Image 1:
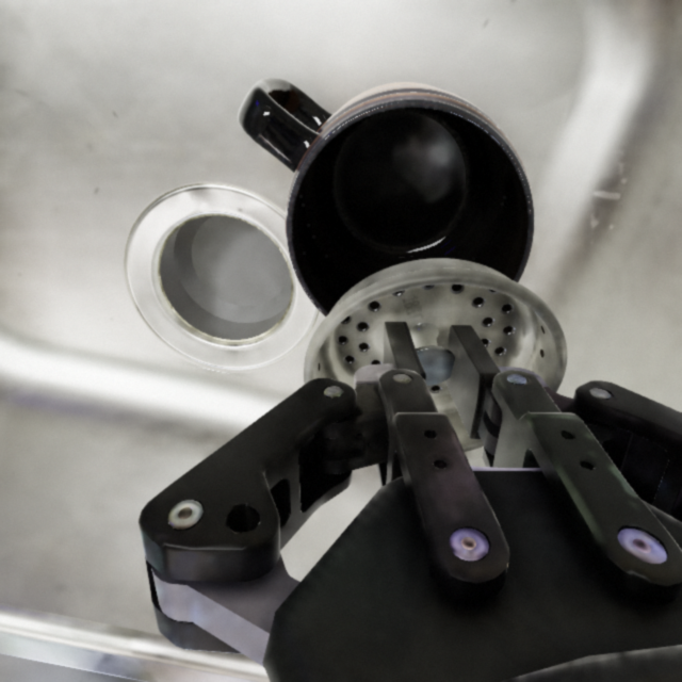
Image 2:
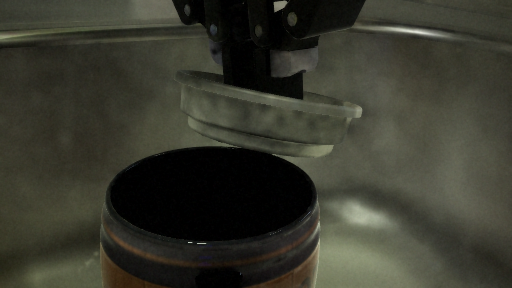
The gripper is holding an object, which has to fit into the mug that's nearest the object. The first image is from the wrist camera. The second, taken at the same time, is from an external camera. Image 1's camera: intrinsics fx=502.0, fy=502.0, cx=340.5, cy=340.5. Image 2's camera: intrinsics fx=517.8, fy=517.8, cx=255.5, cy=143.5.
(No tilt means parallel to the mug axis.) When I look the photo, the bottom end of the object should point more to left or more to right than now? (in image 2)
right

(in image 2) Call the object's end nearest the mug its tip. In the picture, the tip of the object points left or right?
left

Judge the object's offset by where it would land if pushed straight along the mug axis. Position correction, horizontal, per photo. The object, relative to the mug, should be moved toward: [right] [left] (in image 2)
Left

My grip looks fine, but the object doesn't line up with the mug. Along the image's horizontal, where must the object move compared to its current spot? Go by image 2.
To the left of it.

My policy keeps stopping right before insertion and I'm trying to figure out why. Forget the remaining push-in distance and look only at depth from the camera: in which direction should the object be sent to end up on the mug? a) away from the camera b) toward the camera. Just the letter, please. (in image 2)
b

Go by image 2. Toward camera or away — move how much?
26 mm toward the camera.

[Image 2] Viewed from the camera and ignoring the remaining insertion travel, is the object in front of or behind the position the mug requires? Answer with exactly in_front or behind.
behind

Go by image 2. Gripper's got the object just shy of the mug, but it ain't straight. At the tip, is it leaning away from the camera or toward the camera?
Toward
